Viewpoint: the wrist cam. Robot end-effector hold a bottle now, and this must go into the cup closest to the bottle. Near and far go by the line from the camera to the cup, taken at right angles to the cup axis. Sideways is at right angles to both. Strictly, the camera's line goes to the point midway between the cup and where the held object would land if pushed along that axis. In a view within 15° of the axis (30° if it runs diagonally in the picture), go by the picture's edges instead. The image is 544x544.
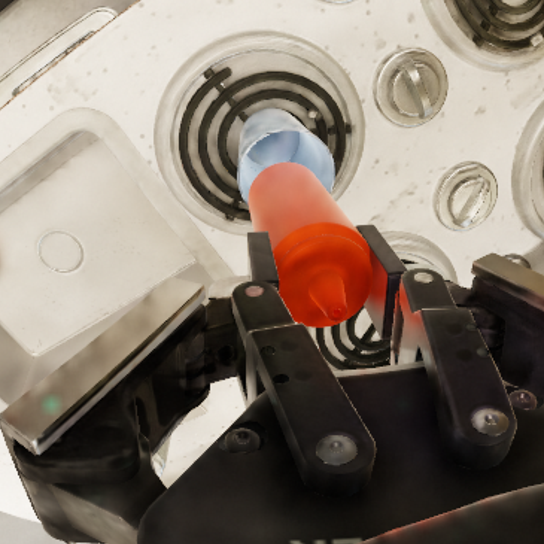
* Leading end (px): (285, 197)
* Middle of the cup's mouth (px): (286, 176)
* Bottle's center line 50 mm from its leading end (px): (303, 238)
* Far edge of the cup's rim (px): (304, 215)
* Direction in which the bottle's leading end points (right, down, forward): [-0.01, -0.23, 0.97]
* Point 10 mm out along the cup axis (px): (290, 183)
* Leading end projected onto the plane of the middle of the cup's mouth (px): (278, 181)
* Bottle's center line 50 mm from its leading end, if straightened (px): (306, 248)
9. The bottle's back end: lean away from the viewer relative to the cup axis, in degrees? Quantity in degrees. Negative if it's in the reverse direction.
-5
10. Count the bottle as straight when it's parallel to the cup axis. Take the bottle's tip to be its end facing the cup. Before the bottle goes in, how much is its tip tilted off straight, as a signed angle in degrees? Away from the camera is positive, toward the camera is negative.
+5°
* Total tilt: 5 degrees
